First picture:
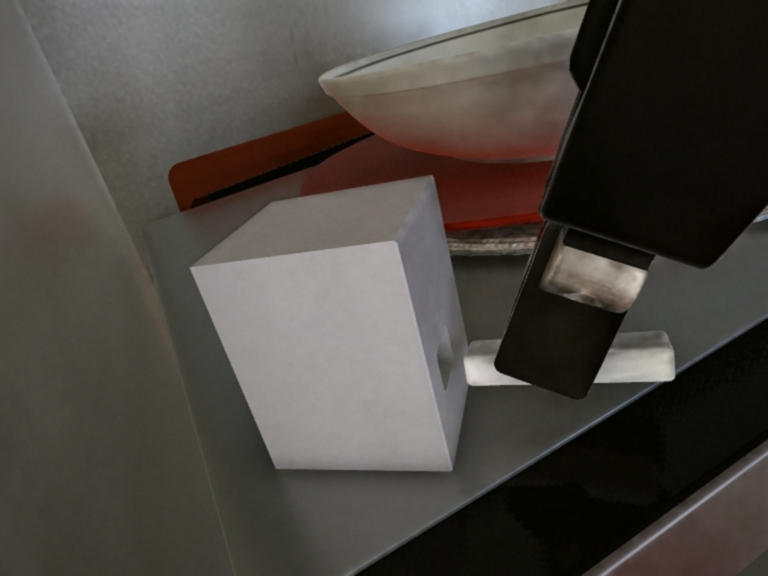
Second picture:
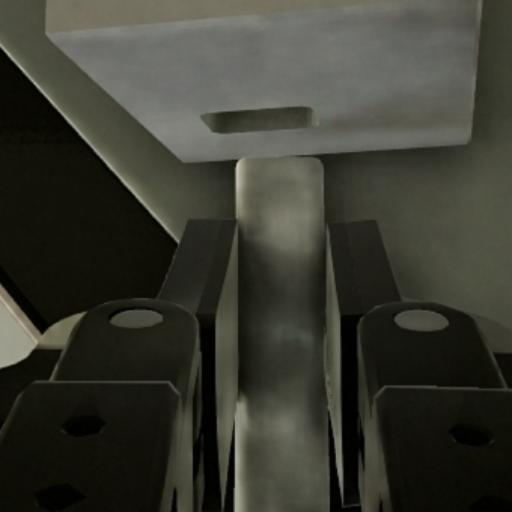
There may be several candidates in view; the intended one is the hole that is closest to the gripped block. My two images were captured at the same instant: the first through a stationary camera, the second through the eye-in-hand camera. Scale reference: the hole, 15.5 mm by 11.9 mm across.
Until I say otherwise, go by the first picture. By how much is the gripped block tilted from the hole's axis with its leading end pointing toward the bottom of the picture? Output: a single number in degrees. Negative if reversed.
-0.7
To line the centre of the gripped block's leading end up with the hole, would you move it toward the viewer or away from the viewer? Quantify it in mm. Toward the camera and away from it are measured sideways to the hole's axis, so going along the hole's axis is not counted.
4 mm toward
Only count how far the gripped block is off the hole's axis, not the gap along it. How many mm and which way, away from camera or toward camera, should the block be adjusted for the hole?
4 mm toward the camera.
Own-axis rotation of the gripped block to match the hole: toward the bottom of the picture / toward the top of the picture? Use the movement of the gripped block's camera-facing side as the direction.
down
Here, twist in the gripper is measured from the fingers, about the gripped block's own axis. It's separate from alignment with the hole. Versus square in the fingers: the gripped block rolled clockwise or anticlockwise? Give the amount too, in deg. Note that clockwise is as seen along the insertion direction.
2.0 deg clockwise
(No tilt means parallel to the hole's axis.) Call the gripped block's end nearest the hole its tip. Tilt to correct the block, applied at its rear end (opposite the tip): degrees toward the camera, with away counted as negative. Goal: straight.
-1.6°
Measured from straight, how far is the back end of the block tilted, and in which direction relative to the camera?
1.6°, toward the camera
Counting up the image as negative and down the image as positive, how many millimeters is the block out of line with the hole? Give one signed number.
+2 mm
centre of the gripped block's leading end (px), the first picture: (468, 362)
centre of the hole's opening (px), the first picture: (445, 356)
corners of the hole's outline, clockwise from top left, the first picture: (445, 321), (453, 358), (445, 394), (436, 355)
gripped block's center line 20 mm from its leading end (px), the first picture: (547, 359)
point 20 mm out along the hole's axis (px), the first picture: (524, 352)
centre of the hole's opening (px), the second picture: (260, 120)
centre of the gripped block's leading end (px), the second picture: (278, 161)
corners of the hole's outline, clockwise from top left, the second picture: (196, 113), (311, 105), (321, 127), (214, 134)
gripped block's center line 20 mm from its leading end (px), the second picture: (280, 307)
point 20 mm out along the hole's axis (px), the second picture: (265, 266)
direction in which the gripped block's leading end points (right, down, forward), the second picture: [0.01, -0.96, 0.29]
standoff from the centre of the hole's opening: 5 mm
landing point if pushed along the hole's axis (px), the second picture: (277, 125)
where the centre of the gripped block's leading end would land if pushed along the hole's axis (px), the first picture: (449, 363)
